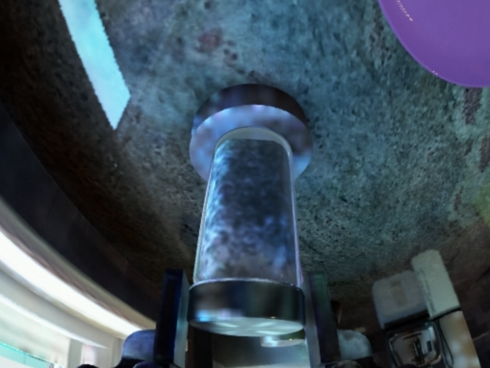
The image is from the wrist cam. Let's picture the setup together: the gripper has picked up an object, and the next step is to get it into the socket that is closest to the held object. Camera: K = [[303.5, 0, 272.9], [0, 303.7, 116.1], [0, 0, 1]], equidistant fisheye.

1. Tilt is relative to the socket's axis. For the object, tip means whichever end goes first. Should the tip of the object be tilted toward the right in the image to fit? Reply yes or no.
no
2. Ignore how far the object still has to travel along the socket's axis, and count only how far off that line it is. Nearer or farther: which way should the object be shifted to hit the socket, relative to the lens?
Farther
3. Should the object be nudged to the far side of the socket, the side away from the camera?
Yes
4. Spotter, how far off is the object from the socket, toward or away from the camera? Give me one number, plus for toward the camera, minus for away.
+6.7 mm
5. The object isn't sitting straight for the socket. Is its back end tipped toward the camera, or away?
Away
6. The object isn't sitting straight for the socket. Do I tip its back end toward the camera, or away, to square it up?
Toward
